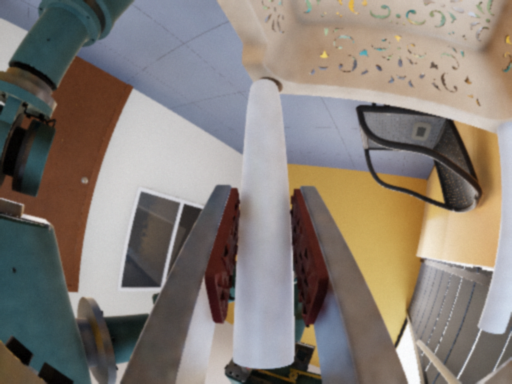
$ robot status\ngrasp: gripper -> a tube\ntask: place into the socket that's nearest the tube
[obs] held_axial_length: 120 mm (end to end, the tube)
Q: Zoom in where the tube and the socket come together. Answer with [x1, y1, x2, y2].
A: [220, 40, 400, 220]
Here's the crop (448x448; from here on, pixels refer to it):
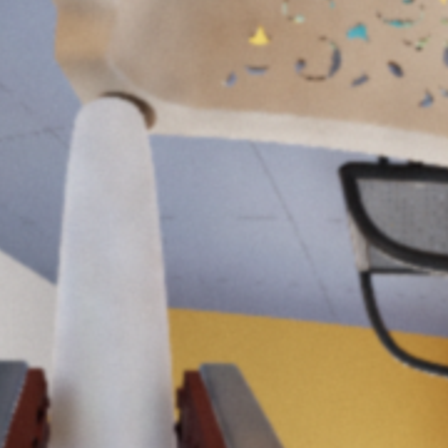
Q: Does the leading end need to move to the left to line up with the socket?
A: no
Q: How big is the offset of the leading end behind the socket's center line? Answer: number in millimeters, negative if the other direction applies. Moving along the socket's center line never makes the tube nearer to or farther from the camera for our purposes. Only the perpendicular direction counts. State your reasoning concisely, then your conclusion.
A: Leading end at (109, 124), socket at (123, 112)
Gap along the axis ≈ 11.5 mm
Pushed straight in, it lands at (121, 86)
Its miss has a component of 24.9 px toward the viewer
Scale that way ≈ 2.41 px/mm
Offset = 24.9 / 2.41 = 10.3 mm
Final answer: -10.3
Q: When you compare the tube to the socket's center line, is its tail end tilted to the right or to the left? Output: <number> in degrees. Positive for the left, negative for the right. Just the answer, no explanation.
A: -10
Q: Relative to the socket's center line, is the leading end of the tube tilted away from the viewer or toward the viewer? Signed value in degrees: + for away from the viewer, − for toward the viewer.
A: 24
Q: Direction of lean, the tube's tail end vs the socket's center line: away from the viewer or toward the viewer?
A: toward
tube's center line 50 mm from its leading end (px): (111, 305)
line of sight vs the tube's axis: 34 deg
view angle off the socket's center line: 55 deg
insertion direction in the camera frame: [0.26, -0.96, 0.13]
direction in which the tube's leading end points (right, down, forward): [0.02, -0.87, 0.49]
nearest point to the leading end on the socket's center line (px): (112, 150)
